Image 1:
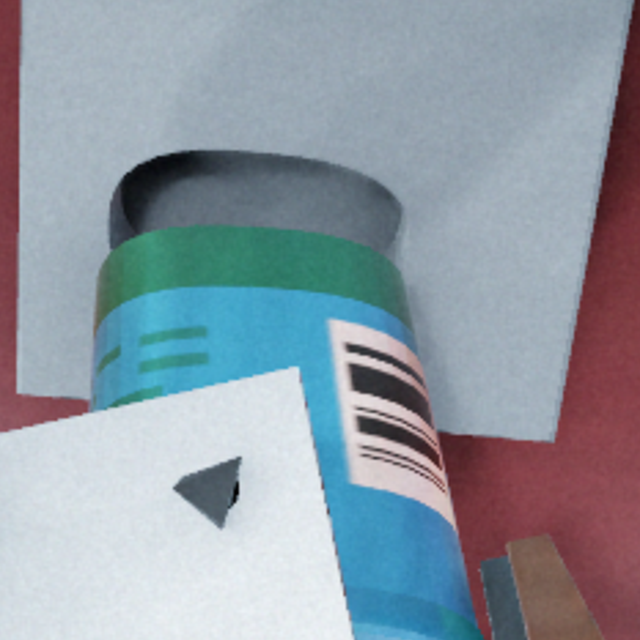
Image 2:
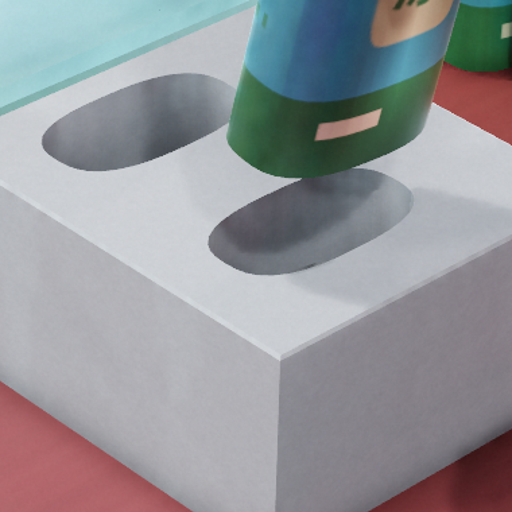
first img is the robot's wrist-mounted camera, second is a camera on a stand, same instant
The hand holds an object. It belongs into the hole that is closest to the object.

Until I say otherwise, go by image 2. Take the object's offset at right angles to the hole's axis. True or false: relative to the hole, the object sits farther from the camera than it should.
False

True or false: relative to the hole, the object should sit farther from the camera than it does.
True

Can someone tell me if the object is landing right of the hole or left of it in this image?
It's landing right of it.

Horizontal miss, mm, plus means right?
2 mm

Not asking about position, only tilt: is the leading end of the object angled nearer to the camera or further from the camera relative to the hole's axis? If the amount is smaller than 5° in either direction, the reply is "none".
none

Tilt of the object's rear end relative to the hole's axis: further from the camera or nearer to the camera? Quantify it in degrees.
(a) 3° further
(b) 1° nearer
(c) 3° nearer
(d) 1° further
c

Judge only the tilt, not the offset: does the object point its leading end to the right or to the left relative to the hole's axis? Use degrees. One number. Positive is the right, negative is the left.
-10

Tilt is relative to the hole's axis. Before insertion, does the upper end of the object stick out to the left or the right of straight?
right
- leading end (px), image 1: [252, 304]
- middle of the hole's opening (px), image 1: [258, 236]
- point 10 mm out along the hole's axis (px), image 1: [256, 259]
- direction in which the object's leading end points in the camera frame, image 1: [-0.06, -0.67, 0.74]
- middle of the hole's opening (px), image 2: [312, 220]
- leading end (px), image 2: [327, 126]
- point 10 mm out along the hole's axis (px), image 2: [314, 170]
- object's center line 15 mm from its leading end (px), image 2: [347, 52]
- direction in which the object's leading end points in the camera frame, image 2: [-0.23, 0.77, 0.60]
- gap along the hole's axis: 0.020 m
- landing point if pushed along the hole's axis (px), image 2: [323, 227]
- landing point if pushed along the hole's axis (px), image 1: [257, 256]
